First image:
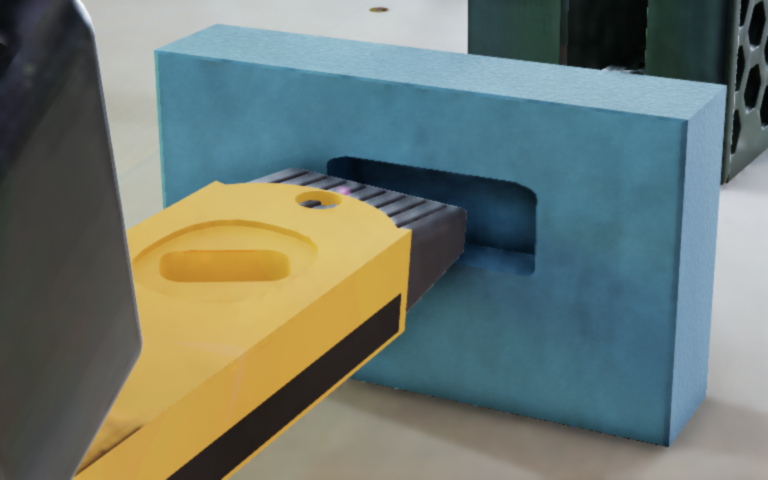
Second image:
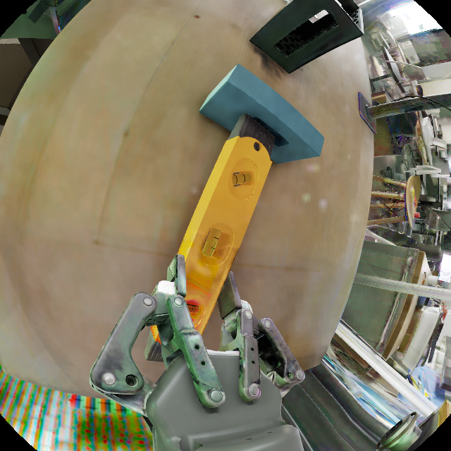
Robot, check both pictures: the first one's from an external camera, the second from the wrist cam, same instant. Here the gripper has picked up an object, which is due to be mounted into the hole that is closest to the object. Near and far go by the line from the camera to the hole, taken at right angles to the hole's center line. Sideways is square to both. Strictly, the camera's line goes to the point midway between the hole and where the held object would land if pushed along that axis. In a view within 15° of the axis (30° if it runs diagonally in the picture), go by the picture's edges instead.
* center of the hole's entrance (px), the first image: (428, 214)
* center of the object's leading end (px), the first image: (377, 207)
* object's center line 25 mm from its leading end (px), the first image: (316, 249)
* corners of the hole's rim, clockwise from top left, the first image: (326, 153), (537, 185), (534, 277), (328, 241)
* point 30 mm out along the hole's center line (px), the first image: (357, 266)
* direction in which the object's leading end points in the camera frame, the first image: [0.45, -0.33, 0.83]
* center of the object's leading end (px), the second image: (259, 126)
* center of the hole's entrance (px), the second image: (267, 132)
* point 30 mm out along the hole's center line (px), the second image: (258, 157)
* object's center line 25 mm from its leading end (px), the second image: (250, 147)
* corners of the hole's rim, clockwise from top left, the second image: (244, 122), (255, 115), (290, 143), (278, 147)
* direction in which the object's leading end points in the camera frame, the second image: [0.37, -0.92, 0.08]
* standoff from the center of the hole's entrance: 0.1 mm
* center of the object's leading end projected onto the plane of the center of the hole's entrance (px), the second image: (259, 126)
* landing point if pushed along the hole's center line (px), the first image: (377, 207)

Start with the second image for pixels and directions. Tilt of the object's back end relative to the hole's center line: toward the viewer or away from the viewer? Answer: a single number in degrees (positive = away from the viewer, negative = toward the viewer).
-0.1

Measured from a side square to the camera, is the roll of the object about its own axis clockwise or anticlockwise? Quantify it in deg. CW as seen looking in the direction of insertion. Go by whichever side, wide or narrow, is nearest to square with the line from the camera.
29.1 degrees clockwise

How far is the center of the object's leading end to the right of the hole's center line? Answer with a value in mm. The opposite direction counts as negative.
-10.1

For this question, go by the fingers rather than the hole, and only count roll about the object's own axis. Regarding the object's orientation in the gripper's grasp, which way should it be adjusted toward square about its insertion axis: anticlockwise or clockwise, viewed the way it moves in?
Anticlockwise

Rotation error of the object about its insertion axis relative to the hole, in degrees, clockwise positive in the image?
+4.4

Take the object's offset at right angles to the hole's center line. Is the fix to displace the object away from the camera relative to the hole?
Yes

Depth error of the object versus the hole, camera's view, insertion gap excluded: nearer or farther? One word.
nearer

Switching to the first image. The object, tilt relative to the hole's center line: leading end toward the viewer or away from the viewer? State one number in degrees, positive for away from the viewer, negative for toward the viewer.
0.0
